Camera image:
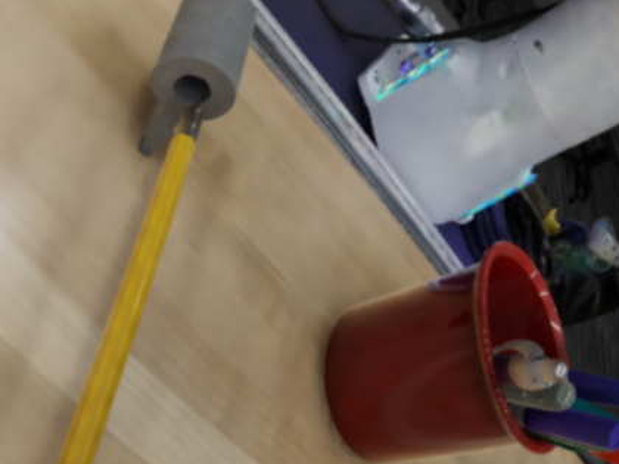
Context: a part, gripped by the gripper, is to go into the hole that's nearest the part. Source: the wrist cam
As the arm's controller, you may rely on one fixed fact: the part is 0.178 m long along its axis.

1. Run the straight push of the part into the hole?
No. Shift the part 2.7 mm left and 2.3 mm toward the camera. Then slide it straight in.

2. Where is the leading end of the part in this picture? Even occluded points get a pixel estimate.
(194, 110)

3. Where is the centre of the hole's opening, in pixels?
(192, 89)

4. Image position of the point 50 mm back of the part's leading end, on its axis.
(153, 231)

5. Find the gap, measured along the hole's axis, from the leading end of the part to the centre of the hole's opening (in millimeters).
6.4 mm

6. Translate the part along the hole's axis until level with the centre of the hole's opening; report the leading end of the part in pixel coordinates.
(198, 96)

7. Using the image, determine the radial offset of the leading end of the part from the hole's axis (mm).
3.6 mm

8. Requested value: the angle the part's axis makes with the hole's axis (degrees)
1°
